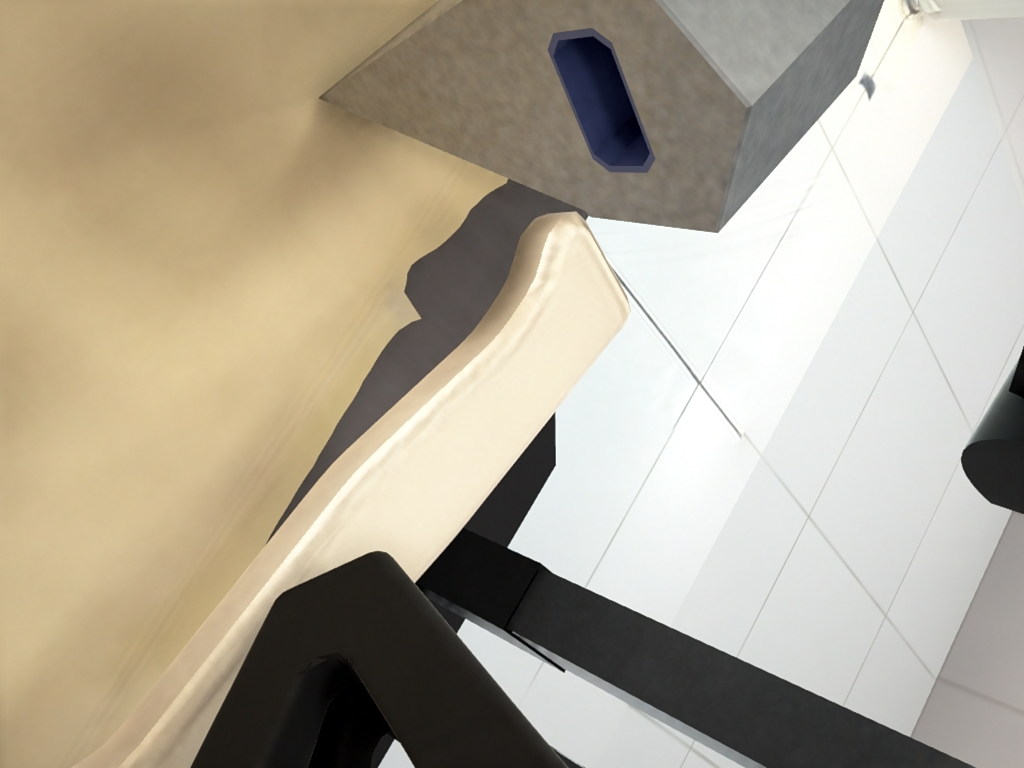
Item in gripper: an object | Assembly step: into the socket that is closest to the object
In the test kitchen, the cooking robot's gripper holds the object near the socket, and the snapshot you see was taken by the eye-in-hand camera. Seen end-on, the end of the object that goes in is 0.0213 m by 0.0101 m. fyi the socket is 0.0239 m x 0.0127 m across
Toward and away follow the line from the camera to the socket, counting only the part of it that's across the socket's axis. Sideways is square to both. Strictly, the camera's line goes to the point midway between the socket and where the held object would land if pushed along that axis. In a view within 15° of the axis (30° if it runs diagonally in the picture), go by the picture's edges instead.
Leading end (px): [593, 259]
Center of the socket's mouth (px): [601, 104]
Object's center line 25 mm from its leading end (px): [490, 376]
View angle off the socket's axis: 52°
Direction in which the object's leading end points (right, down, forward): [0.60, -0.70, 0.40]
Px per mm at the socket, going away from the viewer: 4.0
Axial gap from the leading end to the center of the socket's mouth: 24 mm
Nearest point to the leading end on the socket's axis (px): [507, 195]
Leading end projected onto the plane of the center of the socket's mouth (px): [683, 163]
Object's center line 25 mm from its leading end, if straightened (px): [485, 372]
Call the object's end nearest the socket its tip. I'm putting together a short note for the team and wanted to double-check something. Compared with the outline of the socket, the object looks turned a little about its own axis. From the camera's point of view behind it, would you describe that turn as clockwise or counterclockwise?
Counterclockwise
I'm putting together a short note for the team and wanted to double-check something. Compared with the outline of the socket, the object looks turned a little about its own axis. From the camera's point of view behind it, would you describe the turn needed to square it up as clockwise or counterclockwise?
Clockwise
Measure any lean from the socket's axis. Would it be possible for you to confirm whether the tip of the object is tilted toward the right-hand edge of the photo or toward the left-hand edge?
It is tilted toward the left-hand edge.
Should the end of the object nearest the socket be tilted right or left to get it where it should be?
right
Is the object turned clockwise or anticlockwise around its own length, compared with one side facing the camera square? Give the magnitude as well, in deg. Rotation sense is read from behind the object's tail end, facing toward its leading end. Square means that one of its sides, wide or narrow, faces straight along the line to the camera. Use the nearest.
Clockwise, 34°
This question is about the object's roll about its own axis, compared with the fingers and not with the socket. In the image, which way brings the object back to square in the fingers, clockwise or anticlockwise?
clockwise
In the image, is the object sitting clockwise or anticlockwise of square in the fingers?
anticlockwise
